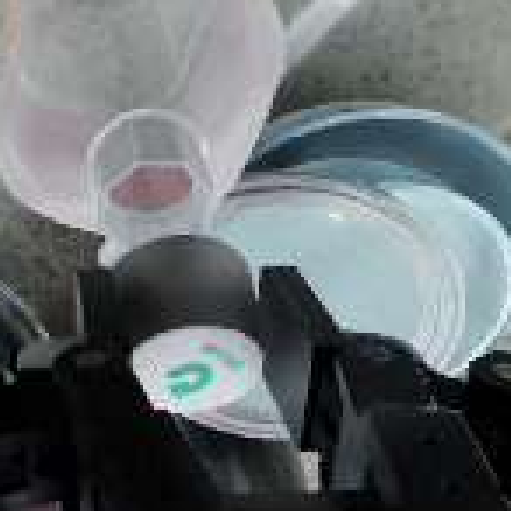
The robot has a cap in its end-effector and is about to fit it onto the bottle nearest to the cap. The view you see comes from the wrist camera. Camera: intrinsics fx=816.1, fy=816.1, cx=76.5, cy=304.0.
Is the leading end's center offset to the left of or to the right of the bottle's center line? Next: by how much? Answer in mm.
Right, 1 mm
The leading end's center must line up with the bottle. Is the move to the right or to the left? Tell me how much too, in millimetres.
Left, 1 mm
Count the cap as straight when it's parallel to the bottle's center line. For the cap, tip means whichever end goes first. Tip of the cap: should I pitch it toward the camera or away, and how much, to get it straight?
Away, 13°
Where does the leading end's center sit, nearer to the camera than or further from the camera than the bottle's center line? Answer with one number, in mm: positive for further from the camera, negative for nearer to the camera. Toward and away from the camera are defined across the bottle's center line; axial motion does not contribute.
8
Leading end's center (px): [176, 287]
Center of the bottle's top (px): [156, 211]
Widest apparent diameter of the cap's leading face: 151 px
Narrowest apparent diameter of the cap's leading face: 100 px
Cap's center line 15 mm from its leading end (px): [184, 341]
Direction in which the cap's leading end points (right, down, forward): [-0.04, -0.75, 0.66]
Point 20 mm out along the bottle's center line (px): [165, 257]
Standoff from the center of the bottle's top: 20 mm
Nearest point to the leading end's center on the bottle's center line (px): [165, 257]
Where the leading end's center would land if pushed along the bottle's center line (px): [165, 239]
